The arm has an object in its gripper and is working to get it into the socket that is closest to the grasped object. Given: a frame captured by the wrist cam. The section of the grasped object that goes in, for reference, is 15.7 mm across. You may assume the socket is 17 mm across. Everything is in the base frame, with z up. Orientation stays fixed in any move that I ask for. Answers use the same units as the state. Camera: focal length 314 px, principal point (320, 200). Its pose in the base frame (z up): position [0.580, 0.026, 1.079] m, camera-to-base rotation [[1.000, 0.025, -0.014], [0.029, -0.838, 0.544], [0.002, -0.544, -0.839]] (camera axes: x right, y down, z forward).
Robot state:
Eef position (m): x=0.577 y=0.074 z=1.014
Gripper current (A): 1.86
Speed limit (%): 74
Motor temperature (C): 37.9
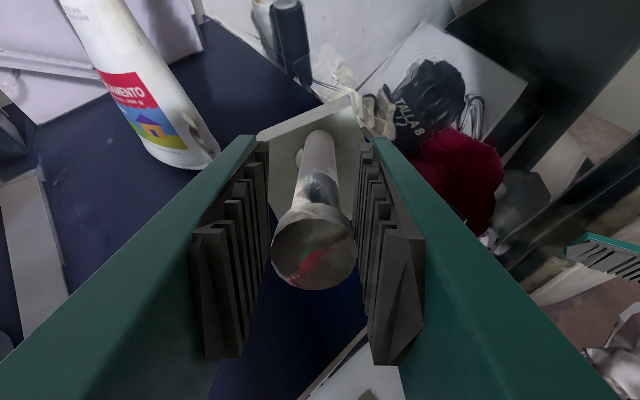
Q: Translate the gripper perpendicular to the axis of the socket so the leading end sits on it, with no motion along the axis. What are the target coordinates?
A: x=0.572 y=0.068 z=1.006
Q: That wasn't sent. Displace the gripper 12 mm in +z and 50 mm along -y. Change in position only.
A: x=0.000 y=-0.050 z=0.012
